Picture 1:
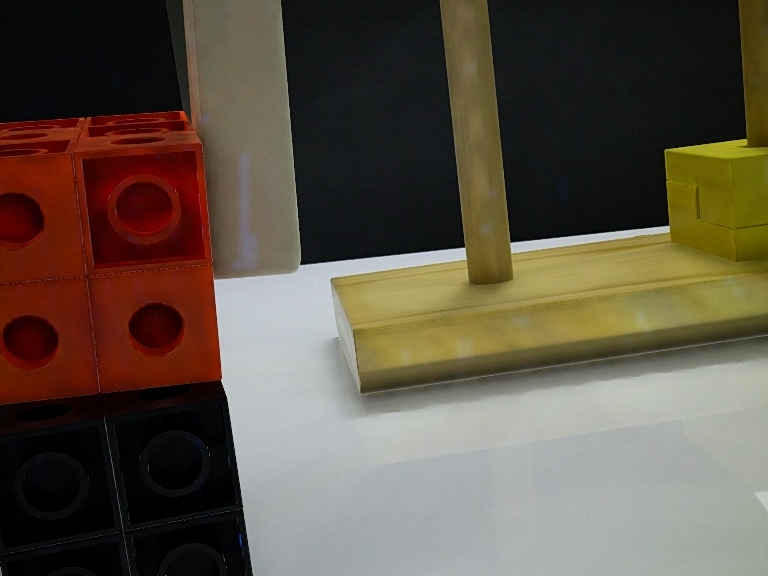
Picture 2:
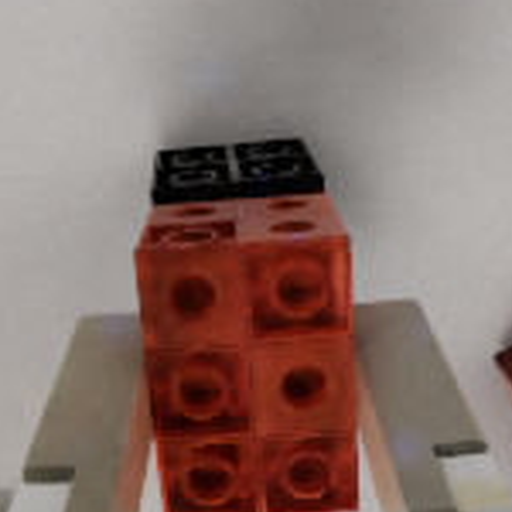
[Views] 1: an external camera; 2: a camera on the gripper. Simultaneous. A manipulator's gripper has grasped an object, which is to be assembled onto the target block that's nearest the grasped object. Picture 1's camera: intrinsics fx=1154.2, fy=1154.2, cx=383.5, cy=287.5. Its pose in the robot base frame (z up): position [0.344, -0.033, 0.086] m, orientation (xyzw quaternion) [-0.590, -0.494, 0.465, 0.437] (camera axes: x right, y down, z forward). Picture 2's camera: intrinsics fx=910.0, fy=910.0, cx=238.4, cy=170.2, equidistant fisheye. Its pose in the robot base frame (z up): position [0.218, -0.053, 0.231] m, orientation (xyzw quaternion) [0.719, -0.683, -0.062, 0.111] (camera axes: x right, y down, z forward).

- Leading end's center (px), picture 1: [103, 344]
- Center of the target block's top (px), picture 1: [106, 375]
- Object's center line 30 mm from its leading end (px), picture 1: [85, 180]
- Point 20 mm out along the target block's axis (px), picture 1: [88, 266]
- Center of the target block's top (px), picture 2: [247, 300]
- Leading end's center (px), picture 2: [249, 322]
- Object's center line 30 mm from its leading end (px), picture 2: [251, 374]
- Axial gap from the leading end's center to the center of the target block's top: 5.1 mm
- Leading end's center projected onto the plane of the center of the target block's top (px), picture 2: [247, 313]
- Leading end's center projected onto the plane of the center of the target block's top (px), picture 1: [108, 371]

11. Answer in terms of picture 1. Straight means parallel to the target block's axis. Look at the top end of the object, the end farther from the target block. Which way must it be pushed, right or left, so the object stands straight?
Left

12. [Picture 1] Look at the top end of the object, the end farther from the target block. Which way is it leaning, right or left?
Right

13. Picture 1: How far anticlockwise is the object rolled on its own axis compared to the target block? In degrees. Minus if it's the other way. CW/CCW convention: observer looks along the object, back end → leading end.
-1

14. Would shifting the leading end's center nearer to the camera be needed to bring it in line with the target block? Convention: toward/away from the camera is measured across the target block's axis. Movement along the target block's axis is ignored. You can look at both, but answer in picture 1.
Yes

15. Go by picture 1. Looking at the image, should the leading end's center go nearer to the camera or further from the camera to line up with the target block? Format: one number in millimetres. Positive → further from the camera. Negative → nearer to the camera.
-3.2

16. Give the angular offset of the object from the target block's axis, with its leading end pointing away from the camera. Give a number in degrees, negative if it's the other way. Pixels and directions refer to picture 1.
5

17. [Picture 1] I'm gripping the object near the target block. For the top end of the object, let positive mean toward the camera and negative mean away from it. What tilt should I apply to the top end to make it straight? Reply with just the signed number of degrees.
-5

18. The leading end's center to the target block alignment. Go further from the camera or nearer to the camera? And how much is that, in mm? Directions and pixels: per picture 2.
Nearer, 3.2 mm

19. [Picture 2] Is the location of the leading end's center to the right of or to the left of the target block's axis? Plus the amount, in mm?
Left, 0.6 mm

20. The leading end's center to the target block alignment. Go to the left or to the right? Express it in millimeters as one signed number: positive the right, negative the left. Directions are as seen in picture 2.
0.6
